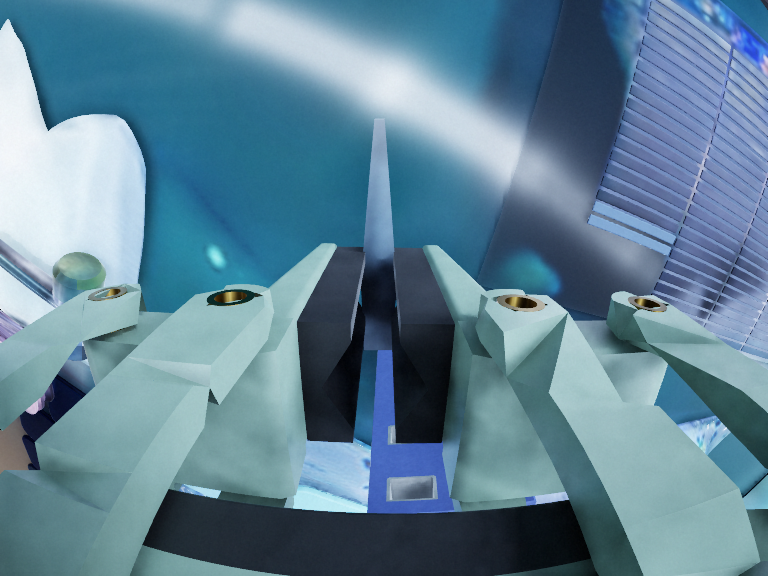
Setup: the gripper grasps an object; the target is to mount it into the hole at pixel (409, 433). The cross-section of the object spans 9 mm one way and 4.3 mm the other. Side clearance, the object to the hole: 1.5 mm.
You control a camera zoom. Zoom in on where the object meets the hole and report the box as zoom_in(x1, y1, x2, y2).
zoom_in(200, 190, 520, 510)
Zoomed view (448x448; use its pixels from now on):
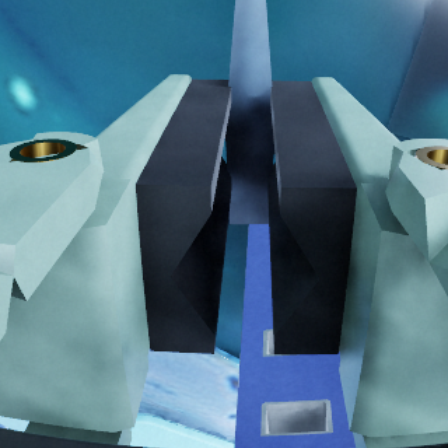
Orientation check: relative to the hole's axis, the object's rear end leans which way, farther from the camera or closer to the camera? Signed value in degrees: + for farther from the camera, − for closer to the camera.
-3
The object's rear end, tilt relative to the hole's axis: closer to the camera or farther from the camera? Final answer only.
closer
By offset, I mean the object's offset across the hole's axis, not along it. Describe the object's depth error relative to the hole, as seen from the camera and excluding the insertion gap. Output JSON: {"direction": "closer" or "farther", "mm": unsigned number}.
{"direction": "farther", "mm": 7.1}
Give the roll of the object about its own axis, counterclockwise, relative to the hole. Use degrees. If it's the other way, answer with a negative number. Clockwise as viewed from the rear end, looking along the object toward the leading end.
2
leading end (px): [249, 218]
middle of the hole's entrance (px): [293, 341]
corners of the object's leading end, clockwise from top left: [229, 213], [269, 213], [270, 224], [229, 224]
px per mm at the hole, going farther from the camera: 3.2
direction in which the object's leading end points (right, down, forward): [-0.01, 0.88, 0.47]
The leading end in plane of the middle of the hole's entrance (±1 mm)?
no
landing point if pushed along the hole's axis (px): [260, 322]
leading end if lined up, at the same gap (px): [287, 236]
